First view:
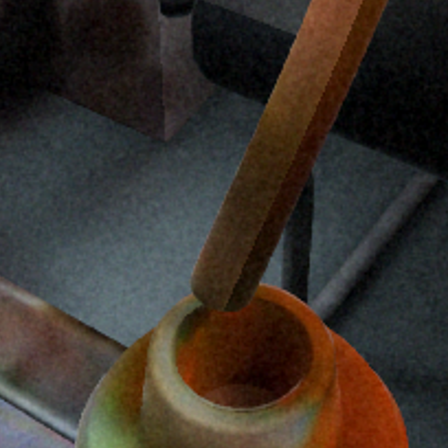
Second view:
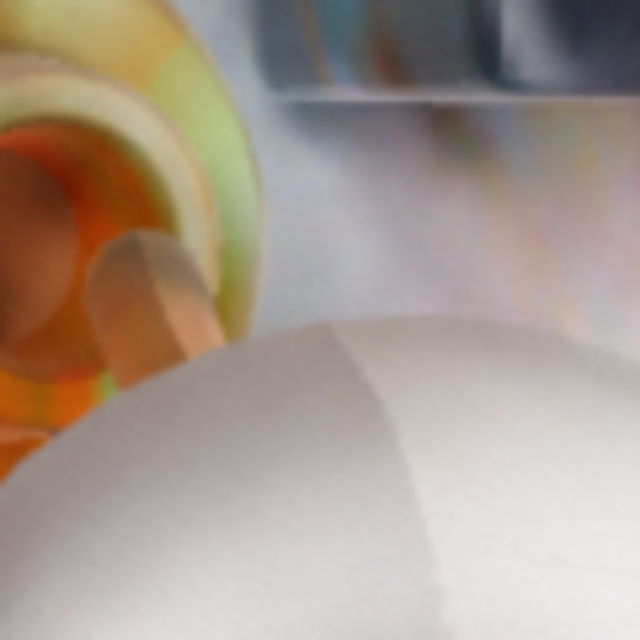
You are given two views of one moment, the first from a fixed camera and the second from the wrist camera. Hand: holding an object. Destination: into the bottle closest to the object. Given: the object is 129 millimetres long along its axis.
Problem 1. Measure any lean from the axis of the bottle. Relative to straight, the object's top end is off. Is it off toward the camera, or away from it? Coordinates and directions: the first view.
away
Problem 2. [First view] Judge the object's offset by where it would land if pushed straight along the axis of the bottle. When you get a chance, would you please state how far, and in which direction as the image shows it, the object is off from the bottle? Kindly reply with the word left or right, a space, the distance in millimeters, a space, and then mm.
left 2.4 mm
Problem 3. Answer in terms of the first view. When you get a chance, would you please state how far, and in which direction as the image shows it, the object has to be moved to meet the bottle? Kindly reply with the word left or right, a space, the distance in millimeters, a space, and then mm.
right 2.4 mm
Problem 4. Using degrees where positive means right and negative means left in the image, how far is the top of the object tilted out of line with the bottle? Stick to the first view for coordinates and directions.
14.3°
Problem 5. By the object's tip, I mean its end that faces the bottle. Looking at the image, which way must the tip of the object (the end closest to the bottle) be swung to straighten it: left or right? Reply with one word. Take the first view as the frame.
right
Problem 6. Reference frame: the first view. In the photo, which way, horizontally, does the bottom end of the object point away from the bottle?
Left
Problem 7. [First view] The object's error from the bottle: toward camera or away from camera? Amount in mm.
Away from camera, 2.2 mm.
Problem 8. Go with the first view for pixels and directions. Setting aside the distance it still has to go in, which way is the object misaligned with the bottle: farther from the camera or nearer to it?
Farther
